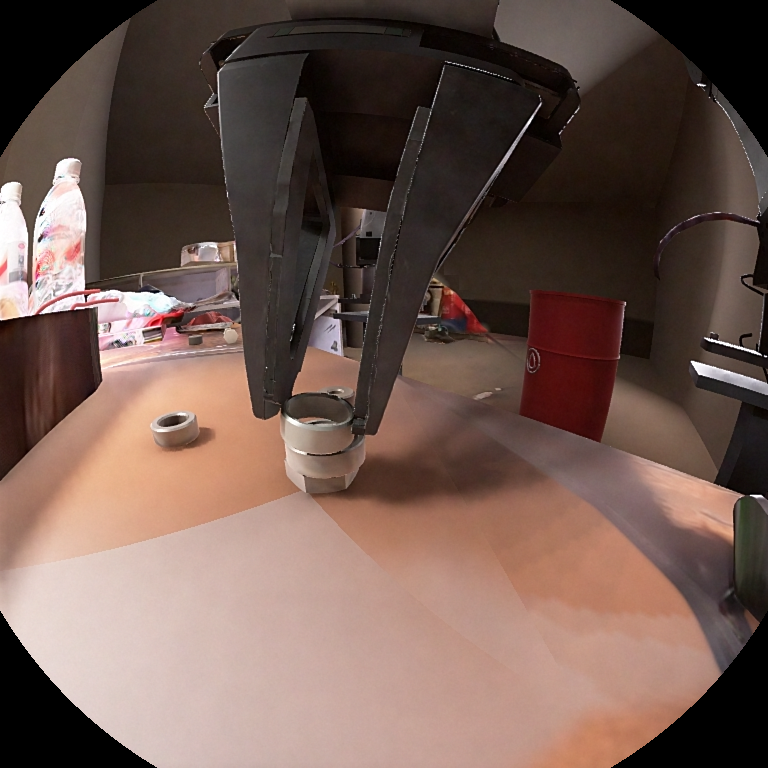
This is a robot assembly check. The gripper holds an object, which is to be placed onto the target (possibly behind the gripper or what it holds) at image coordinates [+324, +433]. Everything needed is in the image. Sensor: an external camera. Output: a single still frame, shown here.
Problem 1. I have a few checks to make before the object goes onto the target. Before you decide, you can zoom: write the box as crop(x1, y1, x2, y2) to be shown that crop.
crop(210, 350, 380, 520)
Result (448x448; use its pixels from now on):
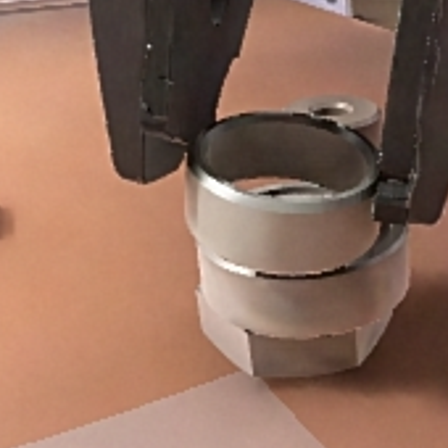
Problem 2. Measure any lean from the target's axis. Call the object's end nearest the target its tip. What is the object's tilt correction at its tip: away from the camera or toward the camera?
The tip needs 8° toward the camera.
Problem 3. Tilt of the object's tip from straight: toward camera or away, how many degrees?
Away, 8°
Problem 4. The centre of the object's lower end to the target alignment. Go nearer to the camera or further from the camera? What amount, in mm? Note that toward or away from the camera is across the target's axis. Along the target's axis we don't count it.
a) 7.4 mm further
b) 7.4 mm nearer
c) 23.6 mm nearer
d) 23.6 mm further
a
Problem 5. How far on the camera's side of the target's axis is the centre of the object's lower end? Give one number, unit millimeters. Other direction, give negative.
7.4
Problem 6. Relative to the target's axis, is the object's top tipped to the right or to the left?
right
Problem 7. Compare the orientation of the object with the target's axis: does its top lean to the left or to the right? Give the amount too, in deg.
right, 8°
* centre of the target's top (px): (301, 220)
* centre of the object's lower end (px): (282, 220)
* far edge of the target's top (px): (297, 179)
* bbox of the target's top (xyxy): [195, 179, 408, 273]
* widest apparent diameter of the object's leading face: 193 px
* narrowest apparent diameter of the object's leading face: 106 px
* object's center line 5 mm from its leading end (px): (286, 172)
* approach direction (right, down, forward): [0.00, 0.96, 0.29]
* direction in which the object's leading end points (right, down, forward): [-0.17, 0.91, 0.38]
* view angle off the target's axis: 64°
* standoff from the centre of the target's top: 3.8 mm
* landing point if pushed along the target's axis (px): (285, 257)
